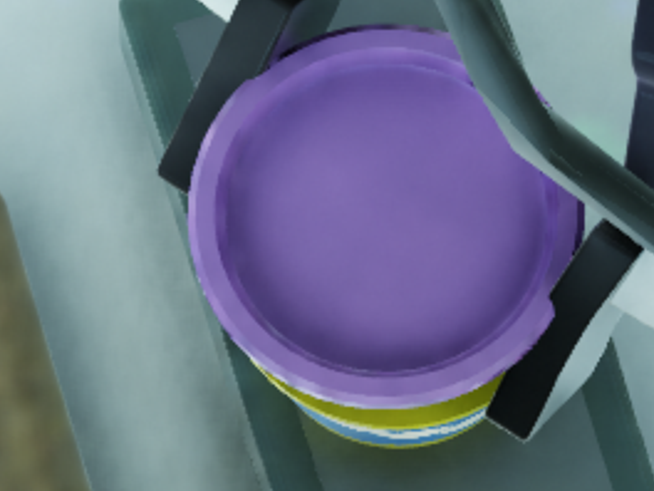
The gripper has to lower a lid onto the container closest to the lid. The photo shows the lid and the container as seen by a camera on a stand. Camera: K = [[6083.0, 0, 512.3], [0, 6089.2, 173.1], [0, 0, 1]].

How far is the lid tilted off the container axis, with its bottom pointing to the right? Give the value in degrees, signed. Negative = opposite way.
0
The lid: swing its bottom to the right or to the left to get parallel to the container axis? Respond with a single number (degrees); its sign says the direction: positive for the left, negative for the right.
0
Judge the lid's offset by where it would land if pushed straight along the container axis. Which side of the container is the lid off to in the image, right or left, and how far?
Left, 1 mm
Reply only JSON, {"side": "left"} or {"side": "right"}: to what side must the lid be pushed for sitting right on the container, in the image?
{"side": "right"}
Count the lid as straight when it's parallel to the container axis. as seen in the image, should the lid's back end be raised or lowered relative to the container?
it should be raised.
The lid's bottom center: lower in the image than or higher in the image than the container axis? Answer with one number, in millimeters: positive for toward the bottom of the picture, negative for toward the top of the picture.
0
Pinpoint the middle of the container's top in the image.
(396, 254)
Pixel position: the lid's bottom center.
(386, 219)
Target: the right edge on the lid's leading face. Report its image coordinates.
(584, 220)
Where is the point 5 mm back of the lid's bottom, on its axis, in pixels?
(386, 212)
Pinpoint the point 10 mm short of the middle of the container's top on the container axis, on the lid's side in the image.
(396, 237)
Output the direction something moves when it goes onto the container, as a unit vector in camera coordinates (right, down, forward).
[-0.02, 0.24, 0.97]
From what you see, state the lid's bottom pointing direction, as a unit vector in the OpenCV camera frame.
[-0.02, 0.20, 0.98]
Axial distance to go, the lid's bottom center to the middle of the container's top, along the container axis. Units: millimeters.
Can't tell exactly when looking along the axis: about 0 to 71 mm. A look from the side would help.
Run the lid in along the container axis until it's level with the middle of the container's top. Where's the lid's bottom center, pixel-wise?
(387, 255)
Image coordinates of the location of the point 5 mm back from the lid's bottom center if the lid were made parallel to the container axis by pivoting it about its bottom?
(386, 210)
